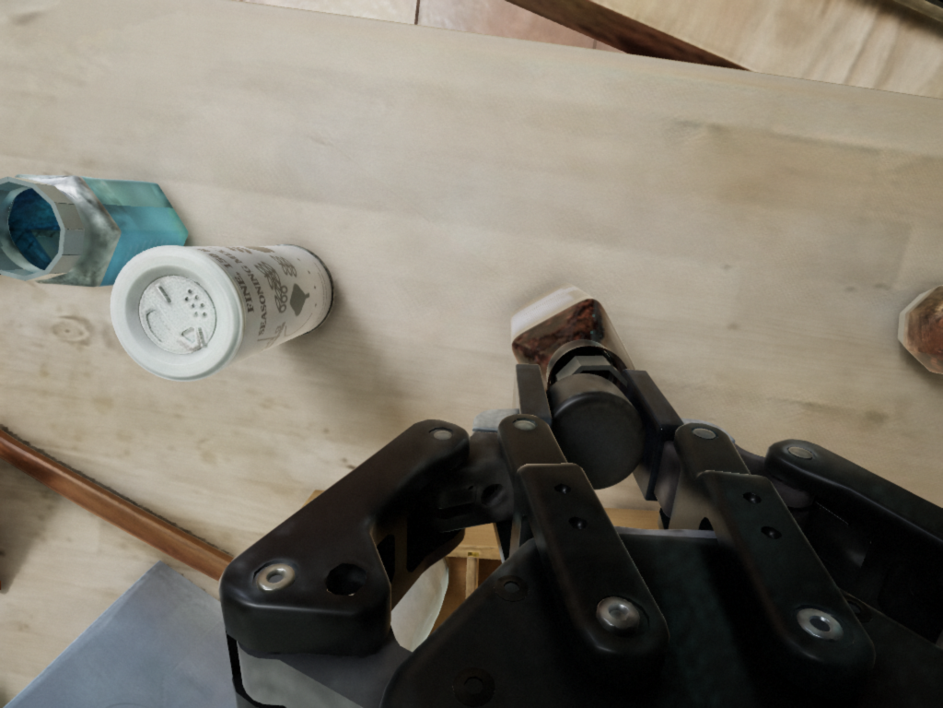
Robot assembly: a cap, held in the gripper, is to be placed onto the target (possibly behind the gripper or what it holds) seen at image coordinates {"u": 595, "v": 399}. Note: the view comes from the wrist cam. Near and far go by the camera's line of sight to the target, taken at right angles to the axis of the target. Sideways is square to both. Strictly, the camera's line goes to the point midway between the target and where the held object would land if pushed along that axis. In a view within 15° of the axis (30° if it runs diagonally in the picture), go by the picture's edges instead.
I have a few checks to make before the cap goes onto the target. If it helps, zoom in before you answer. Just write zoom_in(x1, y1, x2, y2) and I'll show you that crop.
zoom_in(470, 330, 640, 500)
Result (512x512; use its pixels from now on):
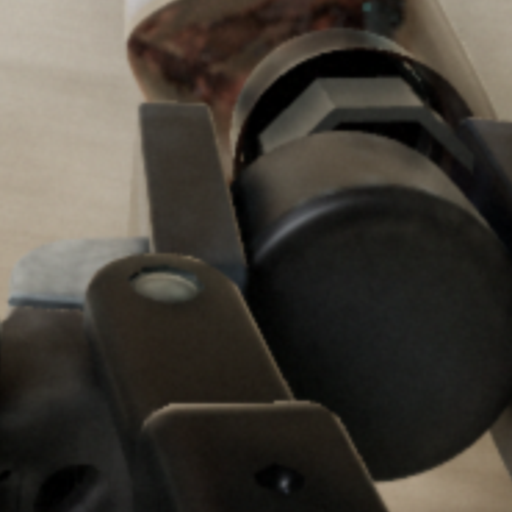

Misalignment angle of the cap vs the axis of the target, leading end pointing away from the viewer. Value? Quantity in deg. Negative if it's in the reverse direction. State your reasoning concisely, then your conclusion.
If it were straight, the cap would be seen about 19° from end-on
It's seen about 24° from end-on
Its rear end leans 24 - 19 = 5° away from the viewer, so its leading end points toward the viewer
So: -5

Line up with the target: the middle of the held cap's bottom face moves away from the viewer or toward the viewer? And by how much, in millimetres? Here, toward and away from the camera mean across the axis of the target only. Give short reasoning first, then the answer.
Leading end at (337, 264), target at (378, 210)
Gap along the axis ≈ 3.4 mm
Pushed straight on, it lands at (332, 253)
Its miss has a component of 19.4 px away from the viewer
Scale that way ≈ 9.89 px/mm
Offset = 19.4 / 9.89 = 2.0 mm
So: toward, 2.0 mm

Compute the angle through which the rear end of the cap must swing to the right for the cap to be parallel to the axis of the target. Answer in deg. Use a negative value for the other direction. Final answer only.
-1
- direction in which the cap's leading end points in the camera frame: [0.01, -0.25, 0.97]
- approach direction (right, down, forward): [0.06, -0.19, 0.98]
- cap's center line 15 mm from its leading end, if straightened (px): (360, 317)
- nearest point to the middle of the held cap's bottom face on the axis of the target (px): (384, 220)
